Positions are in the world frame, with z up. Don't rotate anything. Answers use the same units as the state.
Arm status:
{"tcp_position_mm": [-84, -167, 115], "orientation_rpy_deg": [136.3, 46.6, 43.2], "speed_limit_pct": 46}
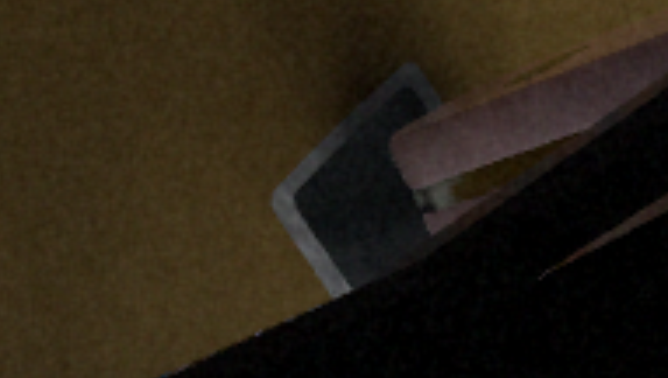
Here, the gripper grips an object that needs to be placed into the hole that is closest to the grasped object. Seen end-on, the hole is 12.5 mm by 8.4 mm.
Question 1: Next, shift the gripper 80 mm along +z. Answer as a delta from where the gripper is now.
[0, 0, 80]
